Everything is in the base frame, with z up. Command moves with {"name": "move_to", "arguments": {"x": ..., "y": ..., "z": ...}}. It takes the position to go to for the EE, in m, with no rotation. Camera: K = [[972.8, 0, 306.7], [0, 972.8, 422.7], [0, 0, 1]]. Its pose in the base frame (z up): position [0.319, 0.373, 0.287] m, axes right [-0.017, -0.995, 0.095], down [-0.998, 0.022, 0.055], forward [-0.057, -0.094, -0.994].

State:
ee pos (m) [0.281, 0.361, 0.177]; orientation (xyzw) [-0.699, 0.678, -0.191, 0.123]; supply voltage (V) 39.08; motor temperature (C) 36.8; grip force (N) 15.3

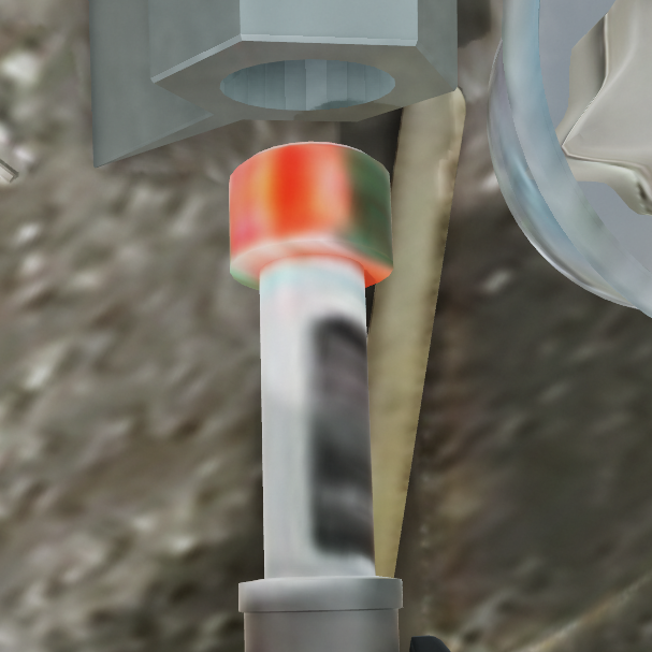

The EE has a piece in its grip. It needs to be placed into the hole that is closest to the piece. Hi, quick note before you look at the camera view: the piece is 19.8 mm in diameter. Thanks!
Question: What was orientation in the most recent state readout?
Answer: [-0.699, 0.678, -0.191, 0.123]
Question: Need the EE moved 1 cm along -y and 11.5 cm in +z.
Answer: {"name": "move_to", "arguments": {"x": 0.281, "y": 0.351, "z": 0.292}}
